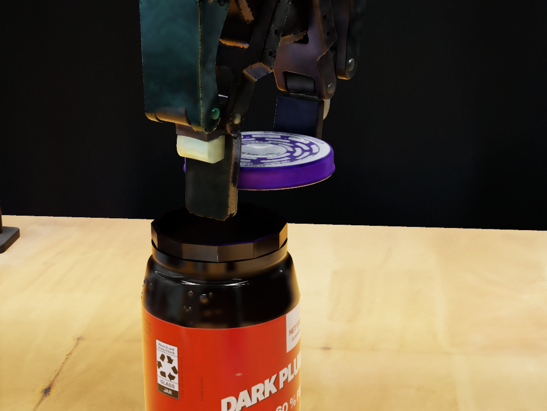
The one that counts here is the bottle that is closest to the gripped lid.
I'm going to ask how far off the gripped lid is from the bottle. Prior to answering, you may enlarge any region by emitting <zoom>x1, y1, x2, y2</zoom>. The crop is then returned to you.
<zoom>90, 20, 430, 360</zoom>
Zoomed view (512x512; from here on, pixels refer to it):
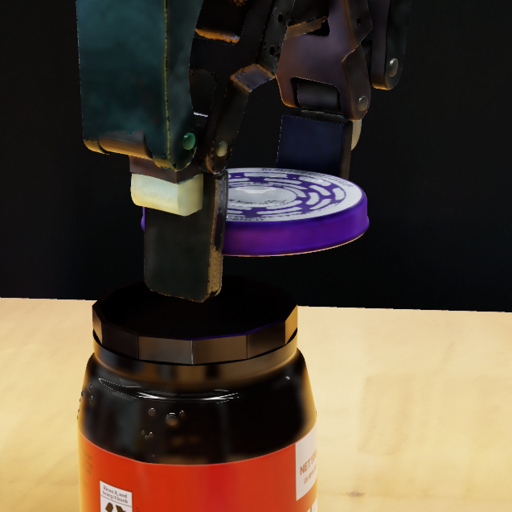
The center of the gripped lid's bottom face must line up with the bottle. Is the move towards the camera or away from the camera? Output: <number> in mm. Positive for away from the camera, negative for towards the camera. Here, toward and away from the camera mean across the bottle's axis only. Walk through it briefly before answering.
Leading end at (255, 223), bottle at (195, 304)
Gap along the axis ≈ 21.5 mm
Pushed straight on, it lands at (255, 293)
Its miss has a component of 9.8 px away from the camera
Scale that way ≈ 1.1 px/mm
Offset = 9.8 / 1.1 = 8.9 mm
Answer: -8.9
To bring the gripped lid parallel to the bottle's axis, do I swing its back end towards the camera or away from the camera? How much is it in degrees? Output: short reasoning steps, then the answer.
If it were straight, the gripped lid would be seen about 74° from end-on
It's seen about 74° from end-on
Its back end leans 74 - 74 = 0°
Answer: 0°
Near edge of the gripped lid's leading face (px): (257, 256)
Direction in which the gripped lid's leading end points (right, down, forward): [0.00, 0.95, 0.30]
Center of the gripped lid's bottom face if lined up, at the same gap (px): (194, 233)
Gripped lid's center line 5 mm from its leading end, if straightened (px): (255, 207)
